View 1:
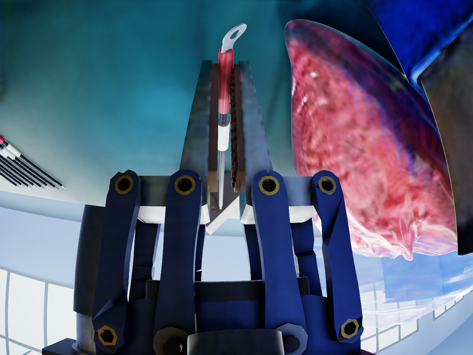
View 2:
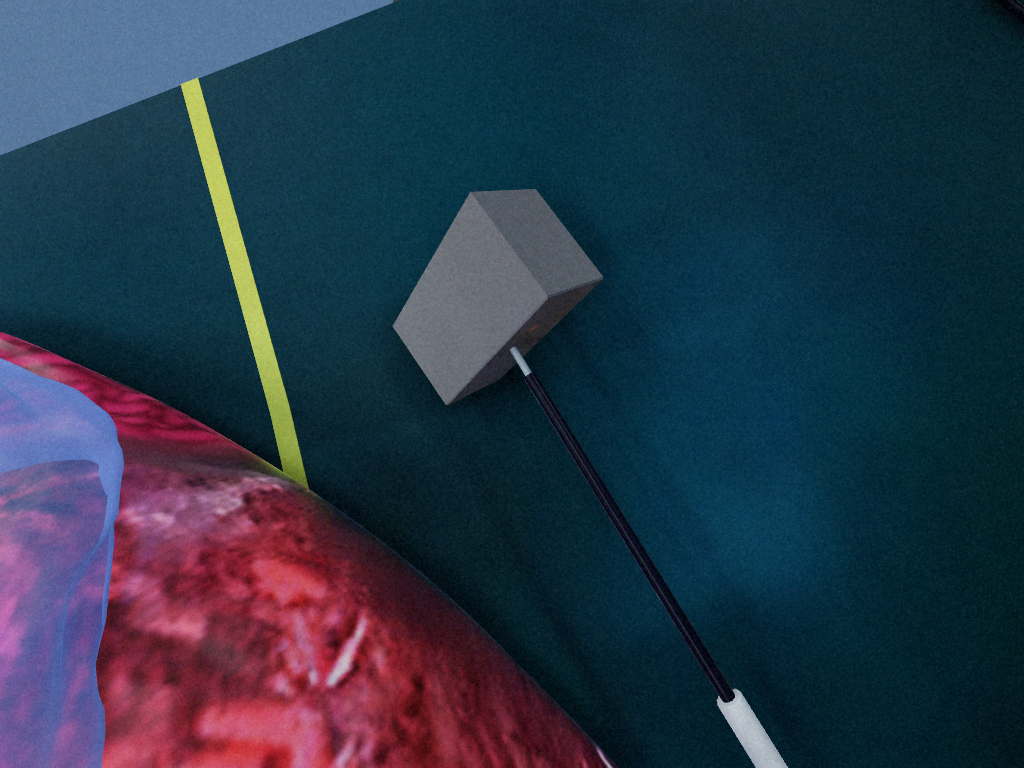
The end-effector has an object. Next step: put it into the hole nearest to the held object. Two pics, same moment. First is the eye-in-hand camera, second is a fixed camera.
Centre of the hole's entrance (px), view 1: (213, 208)
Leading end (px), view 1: (220, 208)
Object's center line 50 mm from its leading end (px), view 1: (221, 190)
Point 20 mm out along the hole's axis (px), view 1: (211, 202)
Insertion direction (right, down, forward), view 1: [0.00, 0.45, 0.89]
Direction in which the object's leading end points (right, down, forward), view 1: [-0.07, 0.45, 0.89]
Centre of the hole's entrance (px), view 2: (531, 329)
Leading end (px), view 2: (512, 348)
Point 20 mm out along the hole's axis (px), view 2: (567, 379)
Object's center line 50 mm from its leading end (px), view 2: (597, 485)
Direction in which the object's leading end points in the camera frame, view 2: [-0.52, -0.85, 0.13]
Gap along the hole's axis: 1.7 mm
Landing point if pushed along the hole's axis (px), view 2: (509, 344)
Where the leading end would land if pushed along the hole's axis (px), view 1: (220, 208)
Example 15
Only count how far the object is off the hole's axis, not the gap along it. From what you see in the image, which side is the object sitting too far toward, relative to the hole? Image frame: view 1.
The right
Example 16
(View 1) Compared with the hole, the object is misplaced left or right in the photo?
Right
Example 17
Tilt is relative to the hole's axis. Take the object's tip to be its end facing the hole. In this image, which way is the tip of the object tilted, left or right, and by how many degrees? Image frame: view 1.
Left, 4 degrees
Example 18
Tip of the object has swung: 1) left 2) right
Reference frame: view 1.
1
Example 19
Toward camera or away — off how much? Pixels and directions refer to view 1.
2.3 mm toward the camera.
